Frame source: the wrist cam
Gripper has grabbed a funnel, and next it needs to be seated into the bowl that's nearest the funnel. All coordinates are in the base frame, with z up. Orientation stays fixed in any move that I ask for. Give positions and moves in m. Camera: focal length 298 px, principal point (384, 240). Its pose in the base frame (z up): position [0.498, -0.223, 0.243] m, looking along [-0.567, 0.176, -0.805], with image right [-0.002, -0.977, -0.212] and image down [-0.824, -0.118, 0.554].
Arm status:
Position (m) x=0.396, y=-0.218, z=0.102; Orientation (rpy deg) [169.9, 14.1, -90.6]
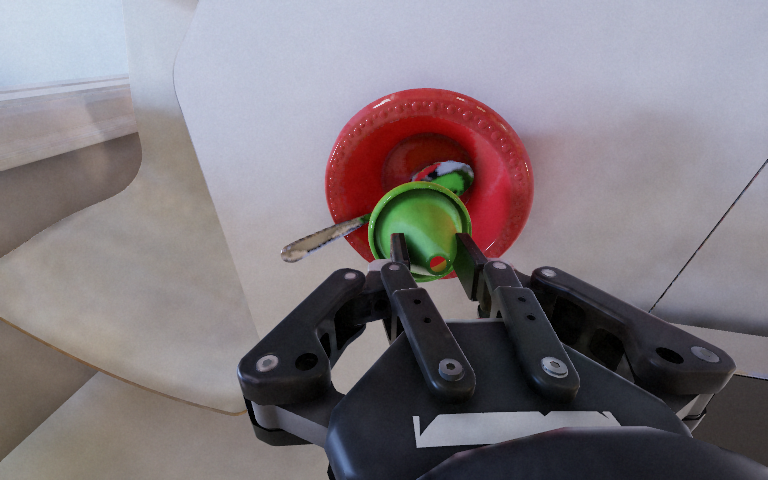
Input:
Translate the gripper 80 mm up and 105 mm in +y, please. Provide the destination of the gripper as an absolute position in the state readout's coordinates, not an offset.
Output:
x=0.396, y=-0.113, z=0.182
